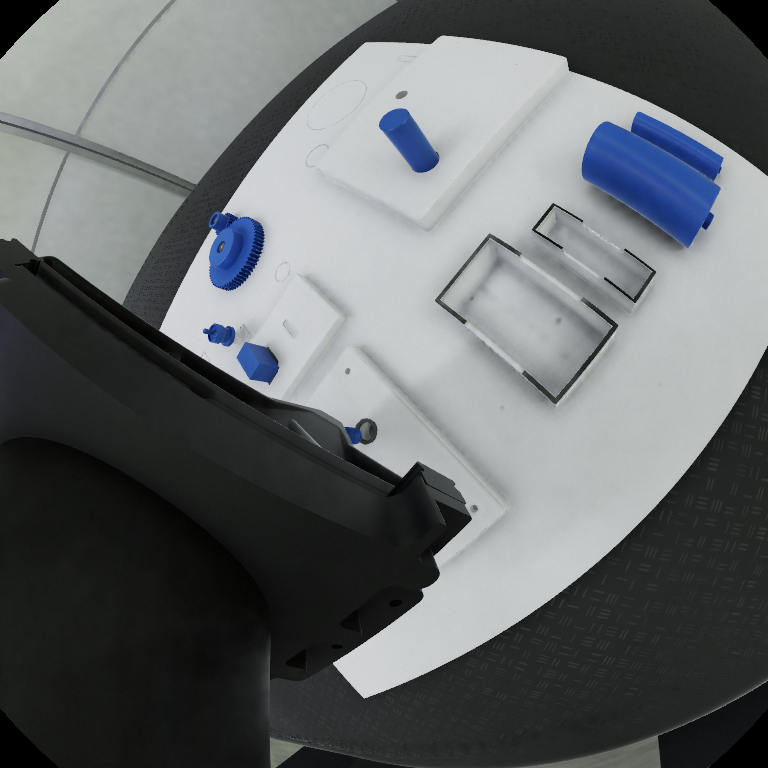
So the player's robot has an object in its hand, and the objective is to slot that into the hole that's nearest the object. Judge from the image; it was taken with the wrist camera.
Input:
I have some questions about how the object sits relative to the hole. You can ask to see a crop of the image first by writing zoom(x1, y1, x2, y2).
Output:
zoom(310, 400, 410, 500)
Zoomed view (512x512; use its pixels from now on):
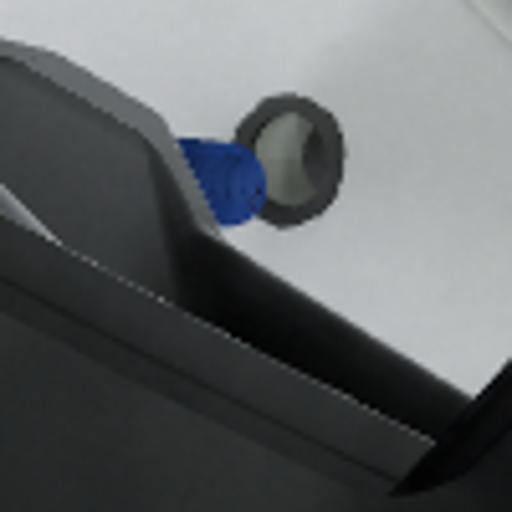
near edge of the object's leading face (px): [267, 183]

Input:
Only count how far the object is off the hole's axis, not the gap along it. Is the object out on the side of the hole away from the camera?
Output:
Yes

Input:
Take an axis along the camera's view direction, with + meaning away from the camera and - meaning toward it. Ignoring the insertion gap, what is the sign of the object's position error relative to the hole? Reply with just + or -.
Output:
+
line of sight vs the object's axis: 33°
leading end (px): [229, 185]
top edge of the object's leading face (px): [228, 141]

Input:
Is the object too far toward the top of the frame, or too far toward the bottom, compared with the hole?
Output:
Too far toward the bottom

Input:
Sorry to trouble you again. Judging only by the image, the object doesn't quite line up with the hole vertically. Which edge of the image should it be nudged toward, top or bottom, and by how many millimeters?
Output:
Top, 2 mm
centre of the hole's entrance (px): [286, 160]
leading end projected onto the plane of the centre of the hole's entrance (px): [248, 184]
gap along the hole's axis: 3 mm
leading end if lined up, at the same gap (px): [268, 161]
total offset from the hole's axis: 5 mm
